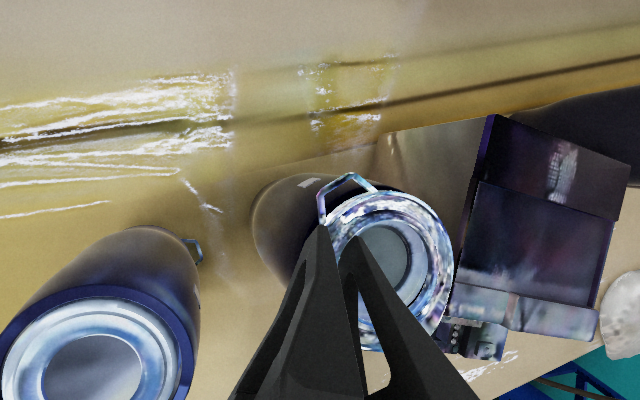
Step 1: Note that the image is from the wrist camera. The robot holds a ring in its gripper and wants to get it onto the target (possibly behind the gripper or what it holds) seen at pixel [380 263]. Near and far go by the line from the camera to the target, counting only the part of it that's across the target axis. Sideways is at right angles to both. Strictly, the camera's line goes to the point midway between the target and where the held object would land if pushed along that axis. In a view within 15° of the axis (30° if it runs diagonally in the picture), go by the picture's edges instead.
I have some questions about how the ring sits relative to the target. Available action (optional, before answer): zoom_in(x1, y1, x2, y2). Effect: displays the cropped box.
zoom_in(230, 90, 510, 370)
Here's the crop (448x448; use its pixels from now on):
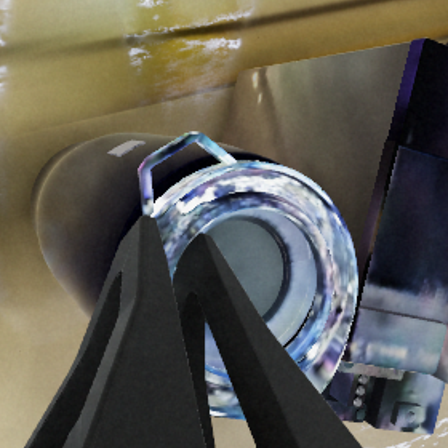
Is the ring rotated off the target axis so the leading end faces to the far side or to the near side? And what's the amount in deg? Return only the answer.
0°
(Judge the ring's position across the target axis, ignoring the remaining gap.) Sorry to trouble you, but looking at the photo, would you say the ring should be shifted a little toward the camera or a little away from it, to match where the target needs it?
away
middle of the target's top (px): (240, 277)
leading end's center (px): (235, 282)
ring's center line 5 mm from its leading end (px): (243, 287)
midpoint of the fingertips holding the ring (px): (165, 236)
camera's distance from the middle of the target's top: 18.4 cm
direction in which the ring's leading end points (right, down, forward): [-0.30, -0.10, 0.95]
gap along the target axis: 8 mm
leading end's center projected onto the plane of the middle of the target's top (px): (222, 275)
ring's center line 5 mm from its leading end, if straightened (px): (243, 286)
